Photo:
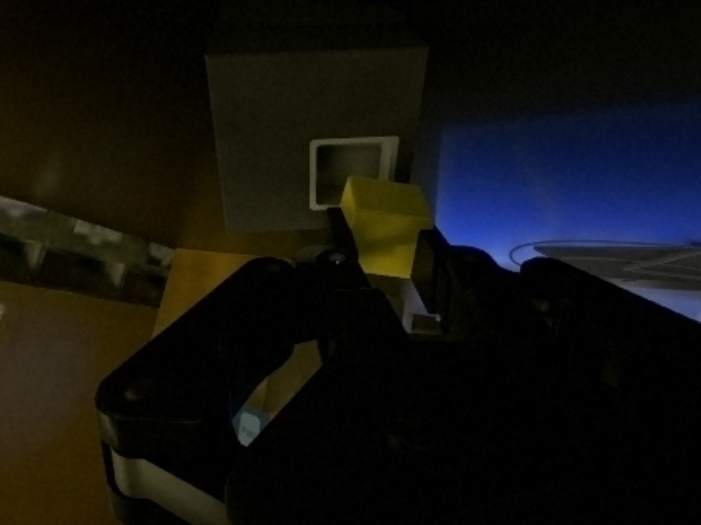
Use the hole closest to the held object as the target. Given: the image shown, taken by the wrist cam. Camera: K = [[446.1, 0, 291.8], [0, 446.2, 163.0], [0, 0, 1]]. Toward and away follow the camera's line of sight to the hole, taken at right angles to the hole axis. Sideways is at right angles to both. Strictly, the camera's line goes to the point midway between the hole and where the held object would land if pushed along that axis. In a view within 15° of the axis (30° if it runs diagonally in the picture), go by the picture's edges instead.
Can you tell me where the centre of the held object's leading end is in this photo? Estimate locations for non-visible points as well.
[374, 208]
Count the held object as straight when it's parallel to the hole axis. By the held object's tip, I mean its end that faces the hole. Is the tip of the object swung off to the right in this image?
Yes.
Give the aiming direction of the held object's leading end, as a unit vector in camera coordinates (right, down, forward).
[-0.01, -0.51, 0.86]
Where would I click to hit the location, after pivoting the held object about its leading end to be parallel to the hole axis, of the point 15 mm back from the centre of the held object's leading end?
[383, 234]
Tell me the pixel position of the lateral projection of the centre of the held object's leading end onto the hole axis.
[357, 189]
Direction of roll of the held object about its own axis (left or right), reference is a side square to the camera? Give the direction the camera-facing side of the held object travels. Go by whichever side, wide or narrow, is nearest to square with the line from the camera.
right
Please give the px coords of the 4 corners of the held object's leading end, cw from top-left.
[348, 173], [421, 184], [398, 240], [331, 230]
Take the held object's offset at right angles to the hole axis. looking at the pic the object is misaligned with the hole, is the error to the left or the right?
to the right
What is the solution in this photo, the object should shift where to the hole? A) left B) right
A
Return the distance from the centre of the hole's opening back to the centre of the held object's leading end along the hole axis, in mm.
10
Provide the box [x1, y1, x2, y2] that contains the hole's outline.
[315, 141, 392, 205]
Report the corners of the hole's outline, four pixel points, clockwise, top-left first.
[316, 145], [392, 141], [385, 201], [315, 205]
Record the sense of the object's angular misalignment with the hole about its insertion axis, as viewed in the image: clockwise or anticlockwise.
clockwise
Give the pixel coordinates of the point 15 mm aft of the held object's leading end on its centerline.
[381, 233]
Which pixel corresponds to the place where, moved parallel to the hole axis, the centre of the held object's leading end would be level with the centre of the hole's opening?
[369, 193]
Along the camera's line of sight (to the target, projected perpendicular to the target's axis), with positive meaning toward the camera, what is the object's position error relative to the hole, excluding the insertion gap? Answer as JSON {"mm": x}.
{"mm": -11}
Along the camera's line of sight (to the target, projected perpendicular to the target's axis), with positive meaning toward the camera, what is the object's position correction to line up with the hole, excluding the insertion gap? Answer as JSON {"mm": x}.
{"mm": 11}
